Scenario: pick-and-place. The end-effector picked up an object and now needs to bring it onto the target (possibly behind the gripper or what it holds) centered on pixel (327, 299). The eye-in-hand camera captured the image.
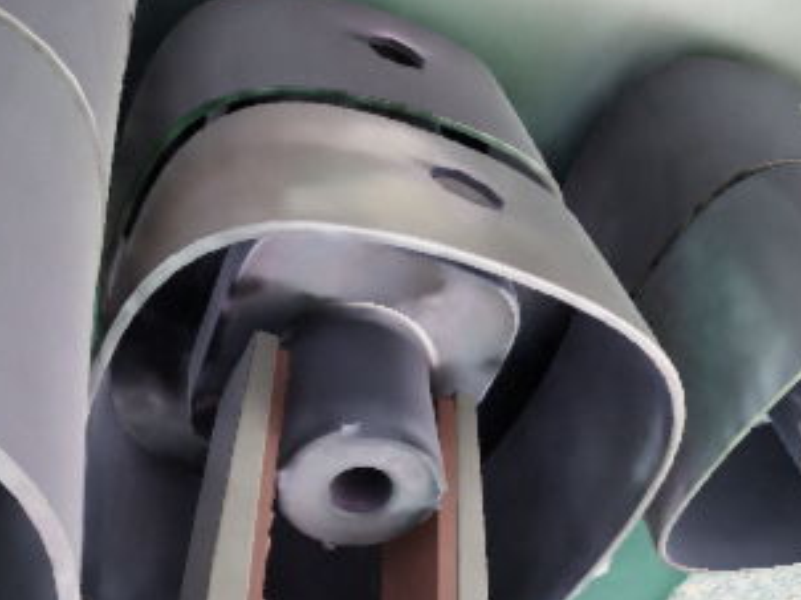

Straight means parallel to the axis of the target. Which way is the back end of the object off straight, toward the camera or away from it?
Toward the camera, by 12°.
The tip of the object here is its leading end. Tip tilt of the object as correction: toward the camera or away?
As correction, the tip should be tilted 12° toward the camera.
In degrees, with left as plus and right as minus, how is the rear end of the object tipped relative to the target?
+2°
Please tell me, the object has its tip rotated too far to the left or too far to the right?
Too far to the right.
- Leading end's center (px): (341, 339)
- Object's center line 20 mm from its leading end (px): (350, 411)
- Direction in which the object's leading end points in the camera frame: [-0.11, -0.61, 0.78]
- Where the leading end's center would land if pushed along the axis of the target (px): (334, 301)
